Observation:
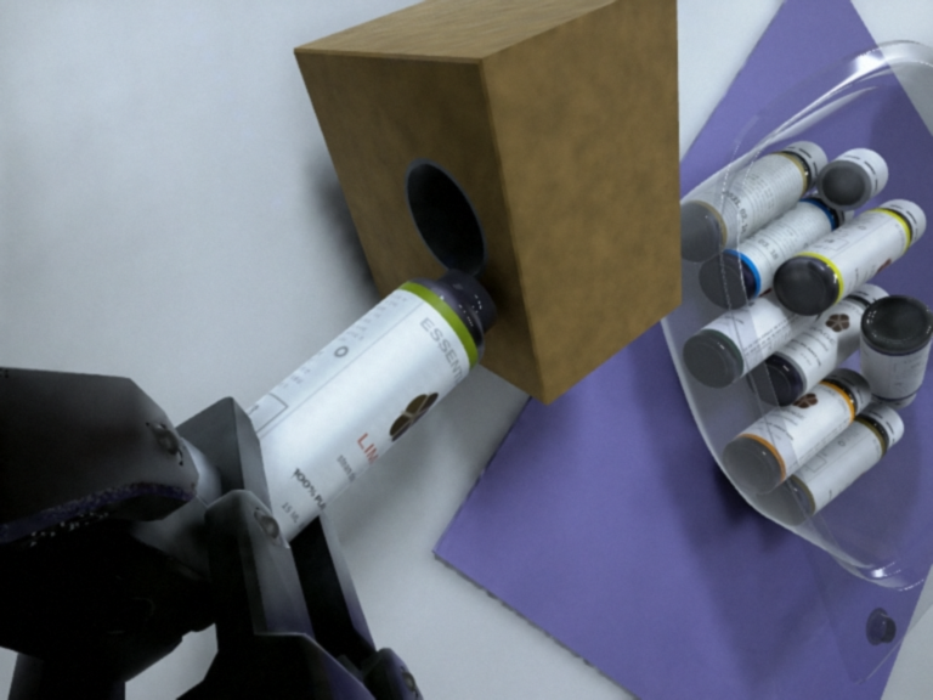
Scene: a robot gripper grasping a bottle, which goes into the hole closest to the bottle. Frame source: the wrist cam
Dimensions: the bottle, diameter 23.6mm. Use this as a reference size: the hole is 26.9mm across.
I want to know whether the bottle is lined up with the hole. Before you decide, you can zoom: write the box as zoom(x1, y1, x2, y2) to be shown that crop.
zoom(80, 20, 630, 570)
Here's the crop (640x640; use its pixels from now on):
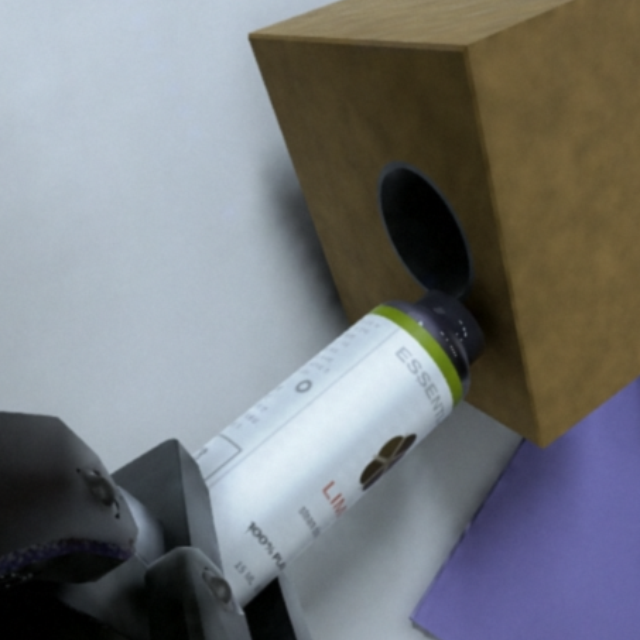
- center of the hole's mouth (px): [423, 235]
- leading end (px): [454, 324]
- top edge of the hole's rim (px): [387, 172]
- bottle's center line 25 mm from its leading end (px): [359, 407]
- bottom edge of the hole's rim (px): [458, 297]
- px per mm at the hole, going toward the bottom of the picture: 5.3
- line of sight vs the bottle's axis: 63.1 degrees
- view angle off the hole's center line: 62.4 degrees
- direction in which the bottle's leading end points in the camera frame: [0.68, -0.62, 0.40]
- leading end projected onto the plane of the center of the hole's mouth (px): [469, 314]
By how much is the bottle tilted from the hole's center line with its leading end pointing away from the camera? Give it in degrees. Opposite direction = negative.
1.5
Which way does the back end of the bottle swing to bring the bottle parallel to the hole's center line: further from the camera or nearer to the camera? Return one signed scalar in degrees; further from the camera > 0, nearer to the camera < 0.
1.5
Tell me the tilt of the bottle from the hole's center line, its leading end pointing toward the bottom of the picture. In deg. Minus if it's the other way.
-8.1
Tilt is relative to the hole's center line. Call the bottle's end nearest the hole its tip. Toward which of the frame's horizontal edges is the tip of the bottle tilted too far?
Toward the top edge
